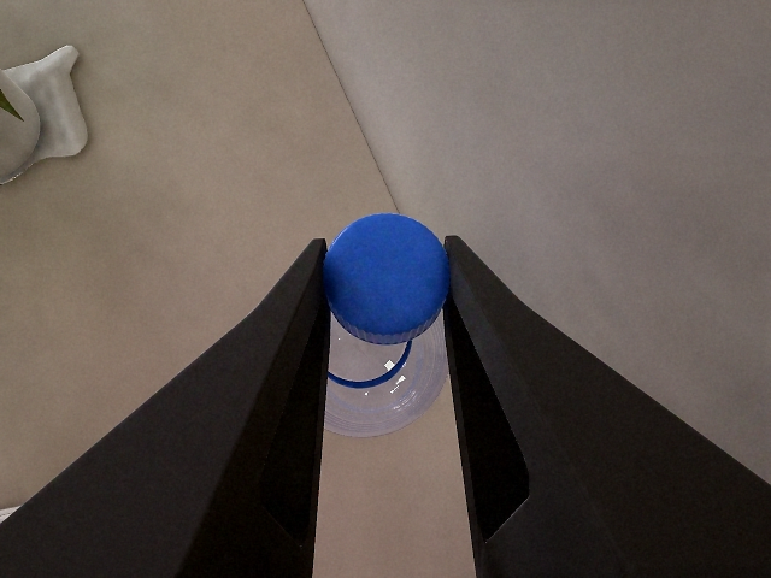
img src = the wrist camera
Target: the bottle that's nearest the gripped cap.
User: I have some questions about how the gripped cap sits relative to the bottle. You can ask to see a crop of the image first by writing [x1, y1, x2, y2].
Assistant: [230, 110, 510, 390]
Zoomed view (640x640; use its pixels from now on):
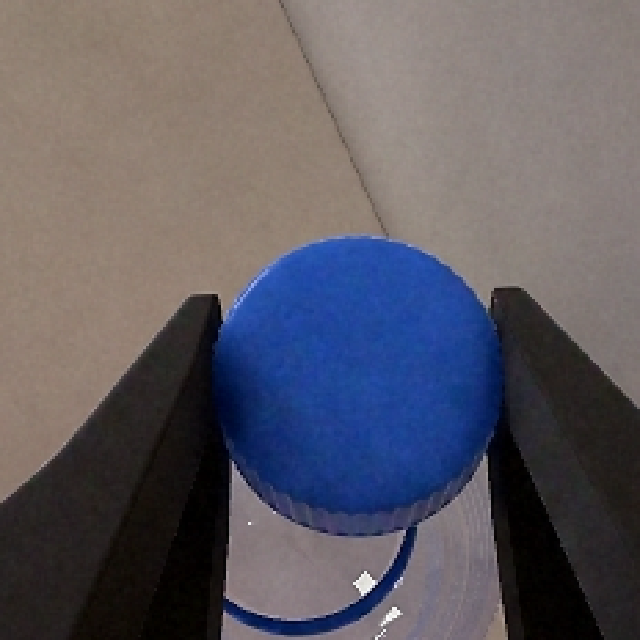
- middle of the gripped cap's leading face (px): (357, 402)
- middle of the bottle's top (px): (295, 504)
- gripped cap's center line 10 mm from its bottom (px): (358, 375)
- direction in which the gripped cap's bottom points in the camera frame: [-0.01, 0.27, 0.96]
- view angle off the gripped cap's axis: 15.9°
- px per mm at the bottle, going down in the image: 8.8
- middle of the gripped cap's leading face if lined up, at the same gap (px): (292, 497)
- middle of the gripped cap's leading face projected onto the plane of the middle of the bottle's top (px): (355, 414)

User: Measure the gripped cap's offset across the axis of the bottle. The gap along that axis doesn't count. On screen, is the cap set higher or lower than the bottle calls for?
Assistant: higher

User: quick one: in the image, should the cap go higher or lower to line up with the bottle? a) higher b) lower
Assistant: b

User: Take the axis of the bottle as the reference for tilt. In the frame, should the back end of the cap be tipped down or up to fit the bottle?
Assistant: down

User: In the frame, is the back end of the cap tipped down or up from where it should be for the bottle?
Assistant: up

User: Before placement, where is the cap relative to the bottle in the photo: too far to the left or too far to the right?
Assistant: It's too far to the right.

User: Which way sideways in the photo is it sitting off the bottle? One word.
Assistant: right

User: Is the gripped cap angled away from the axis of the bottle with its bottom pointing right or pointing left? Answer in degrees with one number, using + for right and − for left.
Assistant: +0.6
